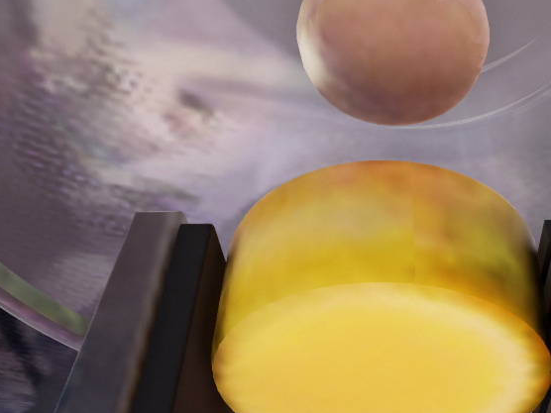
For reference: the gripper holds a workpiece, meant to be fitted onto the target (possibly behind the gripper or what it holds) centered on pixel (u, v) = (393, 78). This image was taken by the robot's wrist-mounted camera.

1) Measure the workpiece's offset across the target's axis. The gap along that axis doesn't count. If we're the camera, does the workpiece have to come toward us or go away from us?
toward us

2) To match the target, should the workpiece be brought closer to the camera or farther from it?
Closer

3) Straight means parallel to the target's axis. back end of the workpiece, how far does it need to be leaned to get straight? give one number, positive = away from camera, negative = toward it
+6°

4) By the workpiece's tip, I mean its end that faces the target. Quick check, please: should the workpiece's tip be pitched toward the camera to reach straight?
Yes
